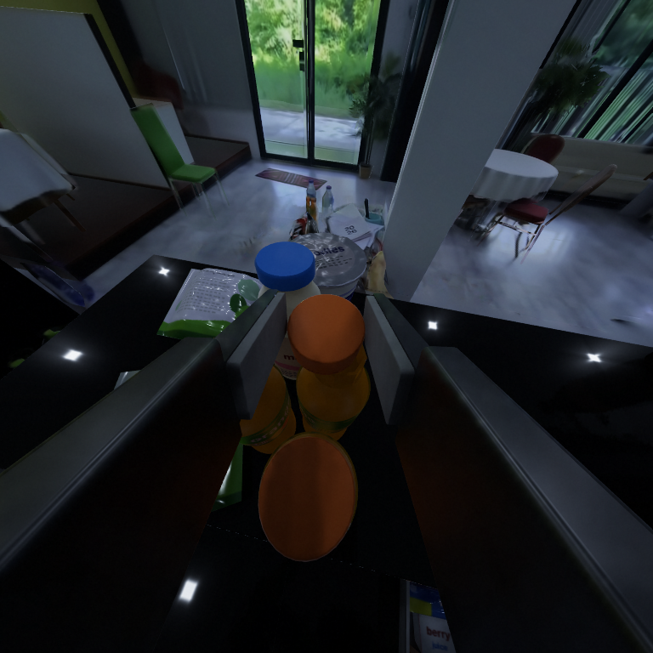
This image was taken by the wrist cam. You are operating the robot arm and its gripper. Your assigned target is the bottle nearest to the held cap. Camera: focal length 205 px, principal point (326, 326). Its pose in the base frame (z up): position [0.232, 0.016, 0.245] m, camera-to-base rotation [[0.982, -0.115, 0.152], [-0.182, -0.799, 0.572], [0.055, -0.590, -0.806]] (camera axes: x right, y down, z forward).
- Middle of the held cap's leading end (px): (325, 341)
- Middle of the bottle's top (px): (340, 352)
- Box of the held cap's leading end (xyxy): [291, 312, 358, 375]
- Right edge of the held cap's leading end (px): (358, 347)
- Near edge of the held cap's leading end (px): (319, 374)
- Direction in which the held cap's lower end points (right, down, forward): [-0.03, 0.44, 0.90]
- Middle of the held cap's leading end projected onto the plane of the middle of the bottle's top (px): (324, 347)
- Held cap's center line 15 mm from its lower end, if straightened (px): (327, 322)

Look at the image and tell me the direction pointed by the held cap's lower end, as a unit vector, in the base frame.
[0.05, 0.16, -0.99]

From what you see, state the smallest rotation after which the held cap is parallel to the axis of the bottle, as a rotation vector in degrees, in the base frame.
[-9, 3, 0]

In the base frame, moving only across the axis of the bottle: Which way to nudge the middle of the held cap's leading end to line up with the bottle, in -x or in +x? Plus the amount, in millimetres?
+x, 6.9 mm

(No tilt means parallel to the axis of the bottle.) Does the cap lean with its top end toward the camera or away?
toward

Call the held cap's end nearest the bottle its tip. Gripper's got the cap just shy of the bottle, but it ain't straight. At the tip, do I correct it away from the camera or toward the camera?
Toward

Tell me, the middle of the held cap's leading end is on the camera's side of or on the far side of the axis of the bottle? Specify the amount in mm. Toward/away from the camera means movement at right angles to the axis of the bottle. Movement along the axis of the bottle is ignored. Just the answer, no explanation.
Far side, 1.4 mm

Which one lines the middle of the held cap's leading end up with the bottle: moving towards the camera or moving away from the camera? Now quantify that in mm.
Towards, 1.4 mm

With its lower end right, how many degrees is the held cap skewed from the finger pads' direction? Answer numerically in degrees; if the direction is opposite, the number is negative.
-0.9
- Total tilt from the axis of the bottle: 9.9 degrees
